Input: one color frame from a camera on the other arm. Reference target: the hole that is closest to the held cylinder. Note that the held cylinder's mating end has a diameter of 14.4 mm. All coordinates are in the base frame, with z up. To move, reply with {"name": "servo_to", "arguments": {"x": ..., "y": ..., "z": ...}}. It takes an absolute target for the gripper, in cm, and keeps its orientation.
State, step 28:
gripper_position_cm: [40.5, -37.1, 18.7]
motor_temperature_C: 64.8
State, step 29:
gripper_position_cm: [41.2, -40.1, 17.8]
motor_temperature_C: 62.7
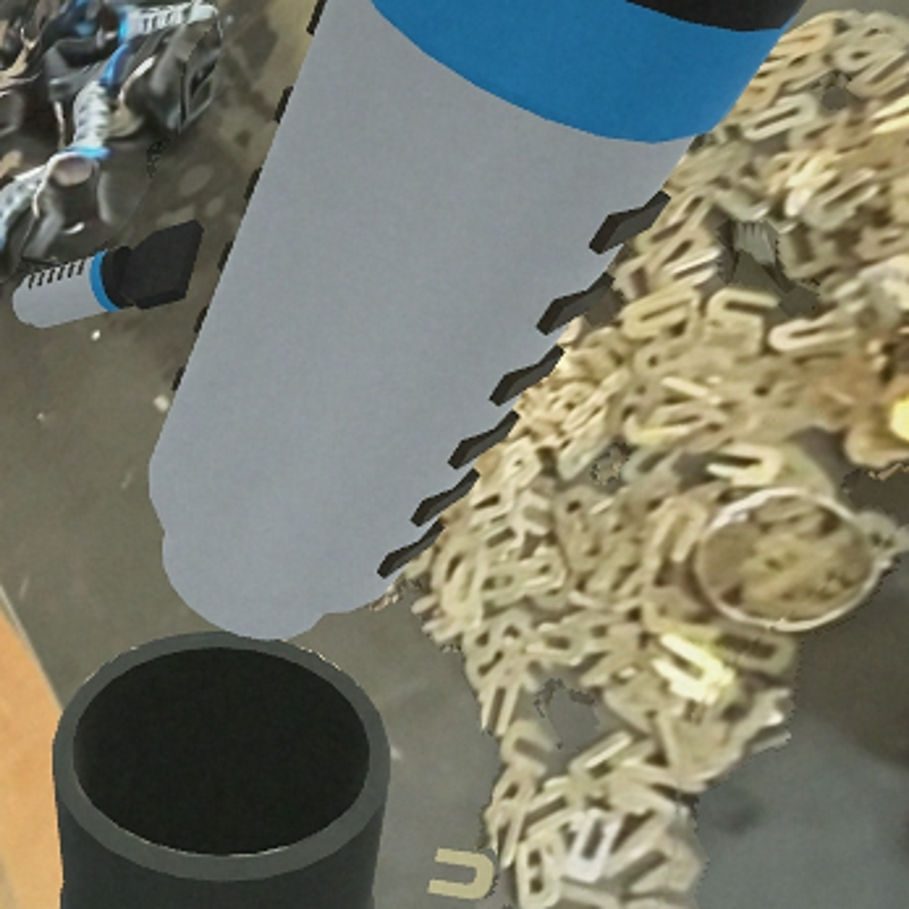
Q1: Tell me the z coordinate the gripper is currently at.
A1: 17.8 cm

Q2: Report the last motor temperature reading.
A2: 62.7 C

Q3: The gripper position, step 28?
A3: [40.5, -37.1, 18.7]
